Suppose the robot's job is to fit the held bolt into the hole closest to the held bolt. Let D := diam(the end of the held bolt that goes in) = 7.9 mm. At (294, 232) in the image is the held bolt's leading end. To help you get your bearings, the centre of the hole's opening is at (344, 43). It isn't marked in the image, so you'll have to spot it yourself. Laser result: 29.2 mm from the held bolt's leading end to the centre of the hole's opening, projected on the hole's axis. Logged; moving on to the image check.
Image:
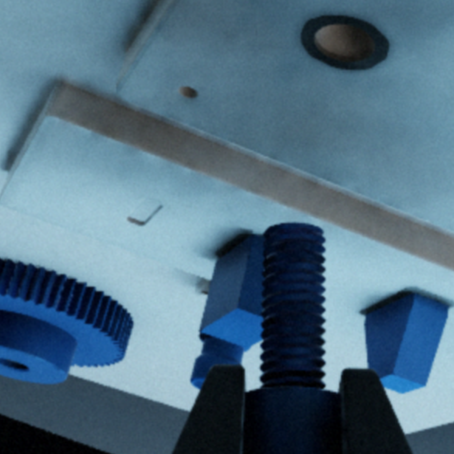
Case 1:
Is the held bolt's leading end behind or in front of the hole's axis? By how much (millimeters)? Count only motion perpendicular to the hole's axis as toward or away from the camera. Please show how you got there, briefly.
Leading end at (294, 232), hole at (344, 43)
Gap along the axis ≈ 29.2 mm
Pushed straight in, it lands at (330, 49)
Its miss has a component of 8.9 px away from the viewer
Scale that way ≈ 4.07 px/mm
Offset = 8.9 / 4.07 = 2.2 mm
Answer: 2.2 mm behind

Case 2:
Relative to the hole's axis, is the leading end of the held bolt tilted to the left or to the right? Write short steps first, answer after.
Leading end at (294, 232)
20 mm back along its center line: (292, 396)
If it were straight, that would be at (263, 389)
The difference has a component of 29.8 px to the right
At about 8.58 px/mm, that's 29.8 / 8.58 = 3.5 mm
Its back end leans asin(3.5 / 20) = 10° that way, so its leading end points to the left
Answer: Left

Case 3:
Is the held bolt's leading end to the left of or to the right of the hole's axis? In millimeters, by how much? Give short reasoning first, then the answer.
Leading end at (294, 232), hole at (344, 43)
Gap along the axis ≈ 29.2 mm
Pushed straight in, it lands at (330, 49)
Its miss has a component of 12.4 px to the left
Scale that way ≈ 6.95 px/mm
Offset = 12.4 / 6.95 = 1.8 mm
Answer: 1.8 mm left

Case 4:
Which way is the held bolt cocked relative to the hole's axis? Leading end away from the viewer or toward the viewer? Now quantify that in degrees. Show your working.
If it were straight, the held bolt would be seen about 66° from end-on
It's seen about 71° from end-on
Its back end leans 71 - 66 = 5° away from the viewer, so its leading end points toward the viewer
Answer: 5 deg toward
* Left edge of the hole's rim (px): (314, 37)
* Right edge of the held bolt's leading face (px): (325, 233)
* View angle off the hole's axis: 54 deg
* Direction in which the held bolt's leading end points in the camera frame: [0.02, -0.88, 0.47]
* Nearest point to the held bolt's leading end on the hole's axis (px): (309, 228)
